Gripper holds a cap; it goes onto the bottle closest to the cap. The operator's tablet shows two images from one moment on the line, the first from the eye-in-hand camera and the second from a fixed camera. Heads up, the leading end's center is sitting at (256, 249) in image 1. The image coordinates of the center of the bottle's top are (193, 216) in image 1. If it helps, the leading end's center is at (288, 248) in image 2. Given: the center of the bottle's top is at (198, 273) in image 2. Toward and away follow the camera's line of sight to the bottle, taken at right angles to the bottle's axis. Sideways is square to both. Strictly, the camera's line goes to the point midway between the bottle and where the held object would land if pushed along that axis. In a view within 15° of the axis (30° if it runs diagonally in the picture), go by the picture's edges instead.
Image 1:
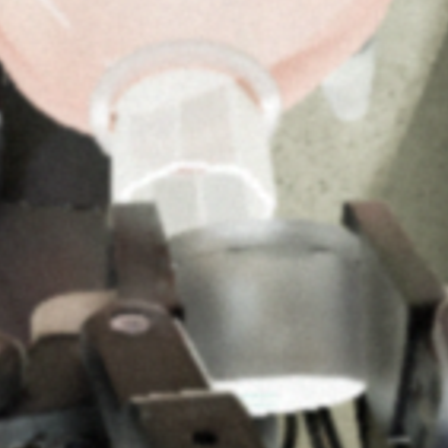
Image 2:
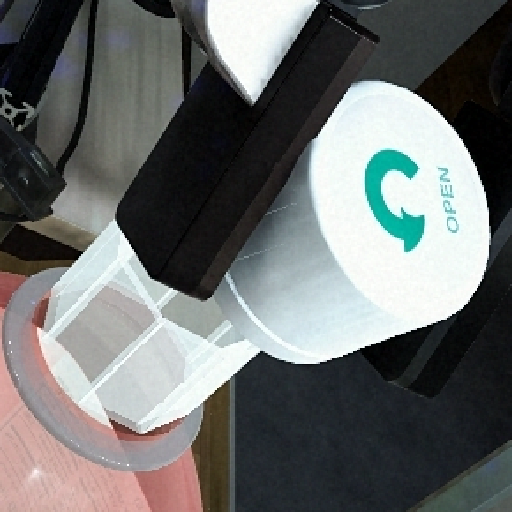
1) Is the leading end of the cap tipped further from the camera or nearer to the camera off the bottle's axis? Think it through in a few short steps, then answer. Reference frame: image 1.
If it were straight, the cap would be seen about 53° from end-on
It's seen about 73° from end-on
Its back end leans 73 - 53 = 20° further from the camera, so its leading end points nearer to the camera
Answer: nearer
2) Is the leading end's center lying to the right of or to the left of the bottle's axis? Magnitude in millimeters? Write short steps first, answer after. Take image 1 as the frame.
Leading end at (256, 249), bottle at (193, 216)
Gap along the axis ≈ 8.5 mm
Pushed straight on, it lands at (250, 206)
Its miss has a component of 58.0 px to the right
Scale that way ≈ 6.38 px/mm
Offset = 58.0 / 6.38 = 9.1 mm
Answer: right, 9.1 mm
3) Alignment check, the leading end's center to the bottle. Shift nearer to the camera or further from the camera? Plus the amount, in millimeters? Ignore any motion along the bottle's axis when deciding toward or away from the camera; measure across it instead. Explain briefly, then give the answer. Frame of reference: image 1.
Image 1: leading end at (256, 249), bottle at (193, 216)
Image 2: leading end at (288, 248), bottle at (198, 273)
Let g be the gap along the axis, d the offset away from image 1's camera, and s the offset to the right in image 1
s ≈ 9.1 mm
In image 1 it looks 5.9 mm out along the axis: 0.77 g + 0.64 d - 0.02 s = 5.9
In image 2 it looks 10.9 mm out along the axis: 0.8 g - 0.42 d + 0.42 s = 10.9
Solving: g = 8.5 mm, d = -0.7 mm
Answer: further, 0.7 mm
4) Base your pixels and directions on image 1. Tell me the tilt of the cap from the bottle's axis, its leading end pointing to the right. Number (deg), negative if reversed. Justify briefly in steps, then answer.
Leading end at (256, 249)
20 mm back along its center line: (264, 379)
If it were straight, that would be at (269, 361)
The difference has a component of 6.3 px to the left
At about 6.98 px/mm, that's 6.3 / 6.98 = 0.9 mm
Its back end leans asin(0.9 / 20) = 3° that way, so its leading end points to the right
Answer: +3
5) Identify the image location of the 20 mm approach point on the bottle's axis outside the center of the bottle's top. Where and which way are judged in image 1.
(202, 321)
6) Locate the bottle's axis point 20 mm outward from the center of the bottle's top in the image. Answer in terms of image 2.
(291, 182)
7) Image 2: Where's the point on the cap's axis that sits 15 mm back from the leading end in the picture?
(363, 215)
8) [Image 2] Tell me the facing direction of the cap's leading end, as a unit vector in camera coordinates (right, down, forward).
[-0.60, 0.27, 0.75]
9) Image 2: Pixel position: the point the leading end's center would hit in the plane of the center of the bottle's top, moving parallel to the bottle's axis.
(250, 283)
